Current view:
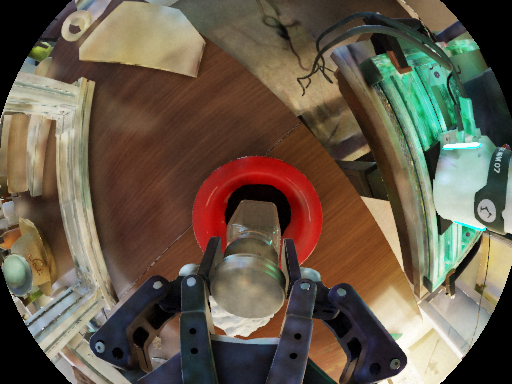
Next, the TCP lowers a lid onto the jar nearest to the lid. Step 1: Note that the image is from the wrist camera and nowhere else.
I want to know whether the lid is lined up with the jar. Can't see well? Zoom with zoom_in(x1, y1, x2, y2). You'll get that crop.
zoom_in(180, 220, 300, 340)
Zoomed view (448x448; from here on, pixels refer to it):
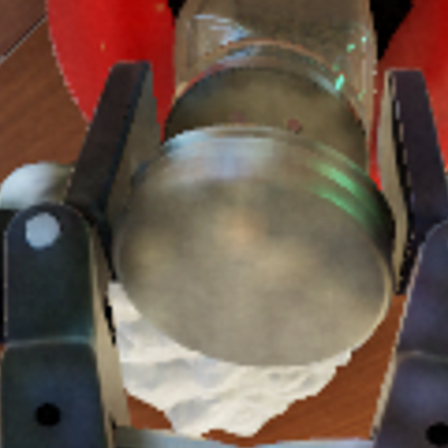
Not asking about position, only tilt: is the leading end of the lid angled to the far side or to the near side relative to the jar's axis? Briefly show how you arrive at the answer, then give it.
If it were straight, the lid would be seen about 38° from end-on
It's seen about 44° from end-on
Its back end leans 44 - 38 = 6° to the far side, so its leading end points to the near side
=> Near side
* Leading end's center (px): (260, 236)
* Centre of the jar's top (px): (265, 165)
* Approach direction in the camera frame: [0.03, -0.15, 0.99]
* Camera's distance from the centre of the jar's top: 13.7 cm
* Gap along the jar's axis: 22.7 mm
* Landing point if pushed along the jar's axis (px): (267, 167)
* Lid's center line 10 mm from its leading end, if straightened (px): (255, 273)
